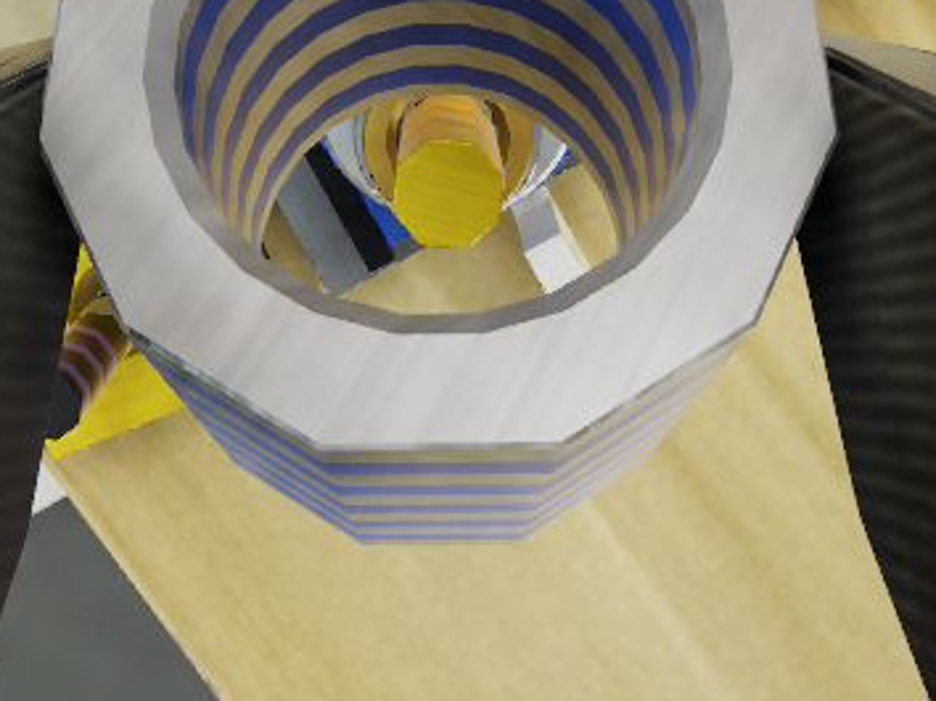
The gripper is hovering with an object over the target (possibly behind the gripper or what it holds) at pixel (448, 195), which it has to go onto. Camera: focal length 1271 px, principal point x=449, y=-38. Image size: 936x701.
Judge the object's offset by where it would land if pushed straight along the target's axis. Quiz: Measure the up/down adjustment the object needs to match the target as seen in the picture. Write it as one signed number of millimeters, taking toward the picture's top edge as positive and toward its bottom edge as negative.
+1.9 mm
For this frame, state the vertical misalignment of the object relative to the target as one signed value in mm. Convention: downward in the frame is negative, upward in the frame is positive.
-1.9 mm
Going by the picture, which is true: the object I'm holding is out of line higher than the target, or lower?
lower
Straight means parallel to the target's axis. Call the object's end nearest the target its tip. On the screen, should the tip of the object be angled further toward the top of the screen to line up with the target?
Yes
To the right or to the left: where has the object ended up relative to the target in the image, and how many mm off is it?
To the left, 0.8 mm
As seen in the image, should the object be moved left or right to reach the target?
Right
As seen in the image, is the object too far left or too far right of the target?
Too far left
